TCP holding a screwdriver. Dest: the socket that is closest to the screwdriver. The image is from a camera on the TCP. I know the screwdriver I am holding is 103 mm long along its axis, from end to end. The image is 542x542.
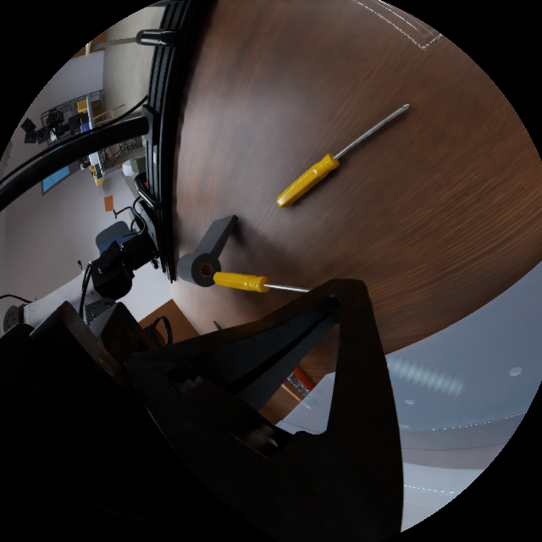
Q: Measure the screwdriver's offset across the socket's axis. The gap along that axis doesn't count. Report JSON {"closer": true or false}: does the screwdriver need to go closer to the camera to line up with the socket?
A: {"closer": false}
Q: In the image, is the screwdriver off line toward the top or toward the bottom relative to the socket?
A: Toward the bottom
